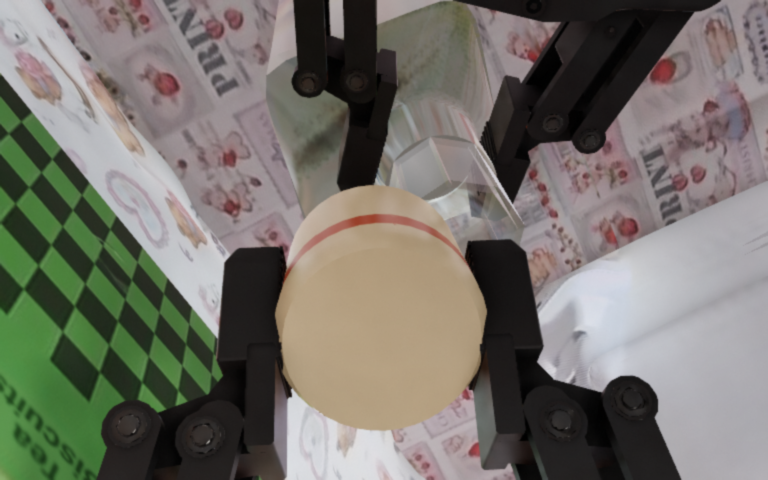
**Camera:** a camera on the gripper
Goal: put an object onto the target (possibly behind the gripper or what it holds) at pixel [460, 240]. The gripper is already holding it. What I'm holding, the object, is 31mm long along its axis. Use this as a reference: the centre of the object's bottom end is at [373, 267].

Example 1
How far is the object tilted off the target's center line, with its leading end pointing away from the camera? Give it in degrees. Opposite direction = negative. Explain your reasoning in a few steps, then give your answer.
If it were straight, the object would be seen about 26° from end-on
It's seen about 20° from end-on
Its back end leans 26 - 20 = 6° toward the camera, so its leading end points away from the camera
Answer: +6
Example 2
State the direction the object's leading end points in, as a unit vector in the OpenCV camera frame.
[-0.05, -0.30, 0.95]
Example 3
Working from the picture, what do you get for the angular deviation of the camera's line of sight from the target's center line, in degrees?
25°
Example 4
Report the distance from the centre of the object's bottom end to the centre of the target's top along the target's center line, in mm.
10.6 mm
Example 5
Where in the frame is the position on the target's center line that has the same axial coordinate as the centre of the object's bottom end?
[469, 264]
